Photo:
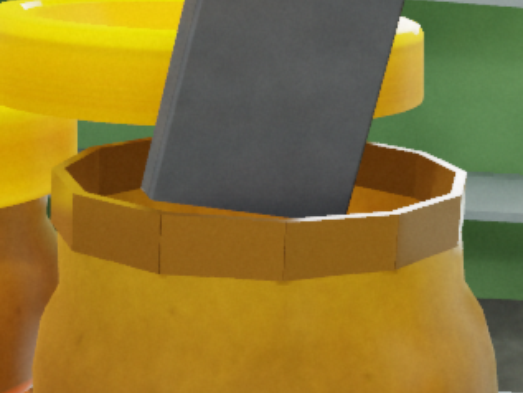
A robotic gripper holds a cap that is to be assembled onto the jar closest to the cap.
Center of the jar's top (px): (271, 170)
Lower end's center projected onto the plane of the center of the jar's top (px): (211, 143)
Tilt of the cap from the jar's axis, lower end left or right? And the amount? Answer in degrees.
1° right
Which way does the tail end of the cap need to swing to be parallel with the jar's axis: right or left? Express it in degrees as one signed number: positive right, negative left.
1
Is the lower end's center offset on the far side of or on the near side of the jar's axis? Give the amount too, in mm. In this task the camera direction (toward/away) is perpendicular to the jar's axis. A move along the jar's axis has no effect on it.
16.4 mm to the far side
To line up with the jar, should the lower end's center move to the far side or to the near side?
Near side
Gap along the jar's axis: 7.8 mm
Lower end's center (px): (213, 89)
